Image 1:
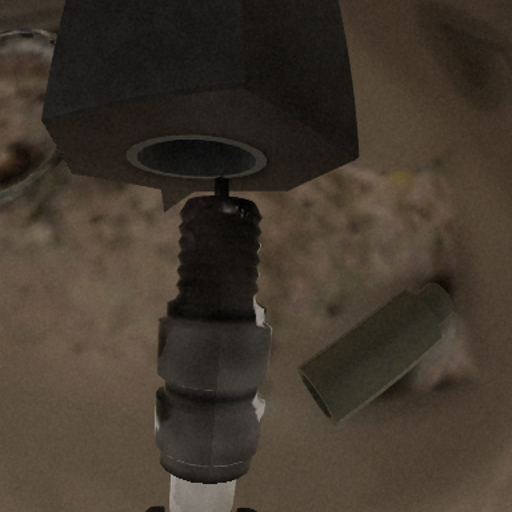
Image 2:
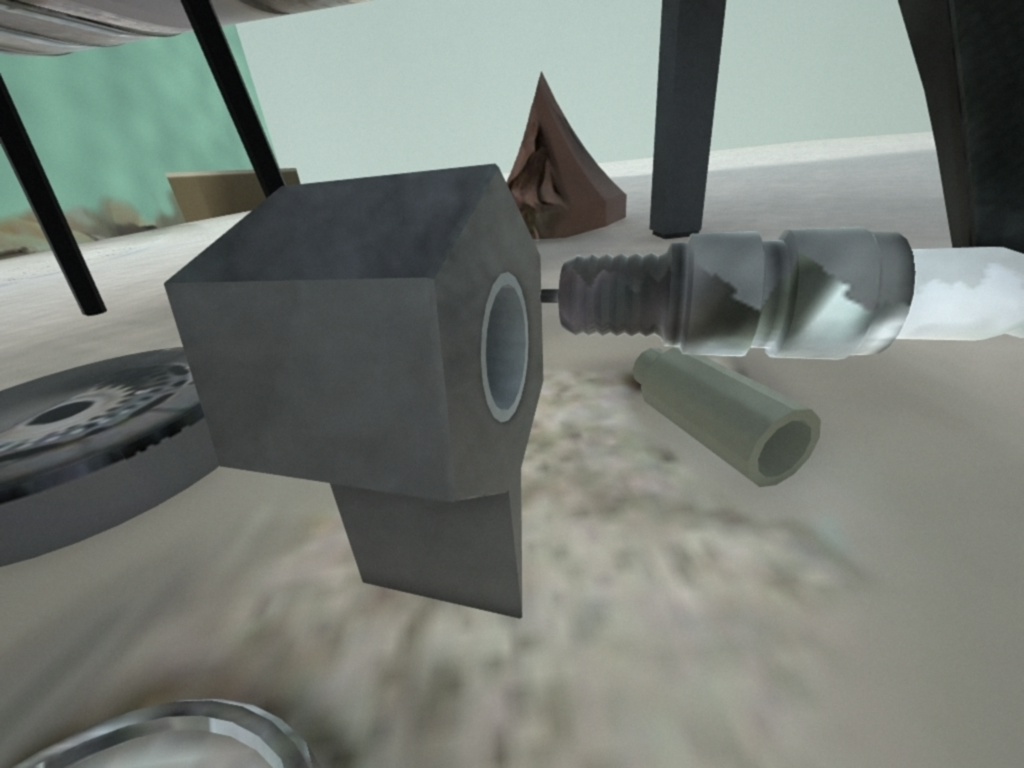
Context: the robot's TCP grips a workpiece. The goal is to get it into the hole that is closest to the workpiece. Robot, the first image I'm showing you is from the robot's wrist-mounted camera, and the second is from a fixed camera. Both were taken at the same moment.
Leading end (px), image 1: (222, 176)
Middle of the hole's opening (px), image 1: (196, 160)
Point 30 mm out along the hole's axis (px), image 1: (188, 321)
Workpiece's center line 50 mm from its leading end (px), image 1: (204, 465)
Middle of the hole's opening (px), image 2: (508, 348)
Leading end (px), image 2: (538, 296)
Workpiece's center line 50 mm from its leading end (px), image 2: (891, 295)
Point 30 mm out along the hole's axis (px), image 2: (691, 354)
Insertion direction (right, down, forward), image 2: [-0.95, -0.06, 0.30]
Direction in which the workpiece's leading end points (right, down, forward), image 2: [-0.95, -0.06, 0.30]
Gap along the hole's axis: 5.1 mm
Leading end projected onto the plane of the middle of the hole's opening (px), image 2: (510, 296)
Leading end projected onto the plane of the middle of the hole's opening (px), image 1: (222, 147)
